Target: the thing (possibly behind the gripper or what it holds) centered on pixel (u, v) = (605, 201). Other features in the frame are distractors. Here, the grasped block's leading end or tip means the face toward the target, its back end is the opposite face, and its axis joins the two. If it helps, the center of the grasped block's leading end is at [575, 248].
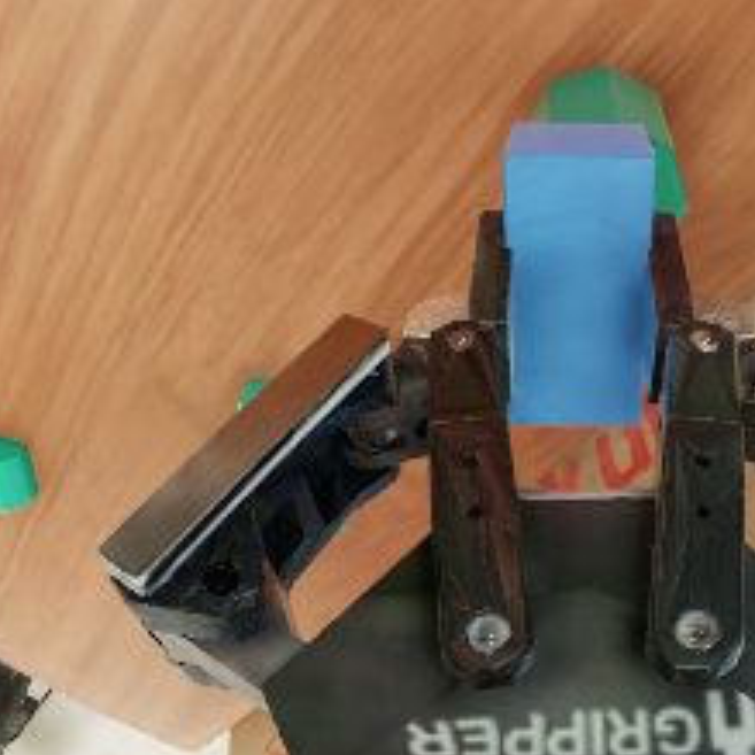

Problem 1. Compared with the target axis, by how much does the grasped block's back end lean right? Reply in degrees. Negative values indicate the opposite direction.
0.6

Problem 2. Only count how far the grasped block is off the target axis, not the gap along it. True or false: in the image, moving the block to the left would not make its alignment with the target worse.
False

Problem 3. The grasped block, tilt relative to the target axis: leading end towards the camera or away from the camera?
Away

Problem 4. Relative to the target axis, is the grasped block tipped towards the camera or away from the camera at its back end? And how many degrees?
Towards, 10.4 deg

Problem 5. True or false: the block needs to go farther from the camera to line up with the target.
False

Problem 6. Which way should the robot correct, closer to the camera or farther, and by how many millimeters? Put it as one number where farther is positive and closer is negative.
-8.4 mm
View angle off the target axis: 27.6 deg
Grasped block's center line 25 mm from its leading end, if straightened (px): [577, 310]
